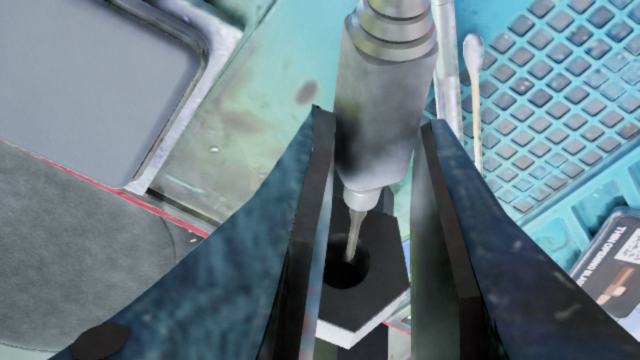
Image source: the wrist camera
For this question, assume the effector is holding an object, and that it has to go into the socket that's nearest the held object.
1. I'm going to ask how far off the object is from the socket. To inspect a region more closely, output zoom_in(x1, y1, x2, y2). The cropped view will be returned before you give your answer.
zoom_in(240, 130, 450, 340)
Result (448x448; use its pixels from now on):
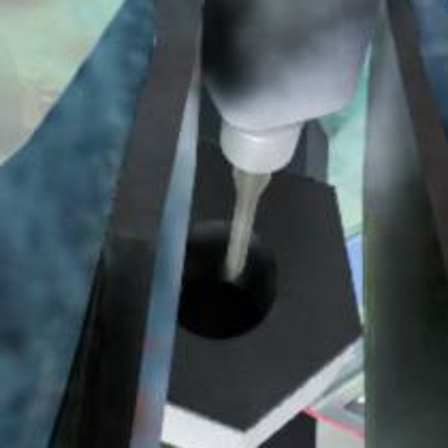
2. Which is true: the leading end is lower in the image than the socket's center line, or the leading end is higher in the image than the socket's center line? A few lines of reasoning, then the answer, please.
Leading end at (233, 274), socket at (218, 279)
Gap along the axis ≈ 7.2 mm
Pushed straight in, it lands at (231, 286)
Its miss has a component of 6.9 px down in the image
Scale that way ≈ 8.42 px/mm
Offset = 6.9 / 8.42 = 0.8 mm
So: Lower
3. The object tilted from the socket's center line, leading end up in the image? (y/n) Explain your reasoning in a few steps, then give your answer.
Leading end at (233, 274)
30 mm back along its center line: (262, 117)
If it were straight, that would be at (242, 212)
The difference has a component of 99.7 px up in the image
At about 10.16 px/mm, that's 99.7 / 10.16 = 9.8 mm
Its back end leans asin(9.8 / 30) = 19° that way, so its leading end points down in the image
So: No
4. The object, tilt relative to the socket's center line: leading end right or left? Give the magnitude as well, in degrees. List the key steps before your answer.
Leading end at (233, 274)
30 mm back along its center line: (262, 117)
If it were straight, that would be at (242, 212)
The difference has a component of 22.8 px right
At about 10.53 px/mm, that's 22.8 / 10.53 = 2.2 mm
Its back end leans asin(2.2 / 30) = 4° that way, so its leading end points left
So: Left, 4°
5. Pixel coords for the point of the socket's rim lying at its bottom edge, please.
(218, 339)
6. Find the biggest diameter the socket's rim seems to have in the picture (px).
121 px
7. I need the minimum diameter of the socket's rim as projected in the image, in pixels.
118 px
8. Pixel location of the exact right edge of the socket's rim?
(278, 278)
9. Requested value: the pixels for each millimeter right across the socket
8.5
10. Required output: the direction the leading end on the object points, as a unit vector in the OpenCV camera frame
[-0.06, 0.60, 0.80]
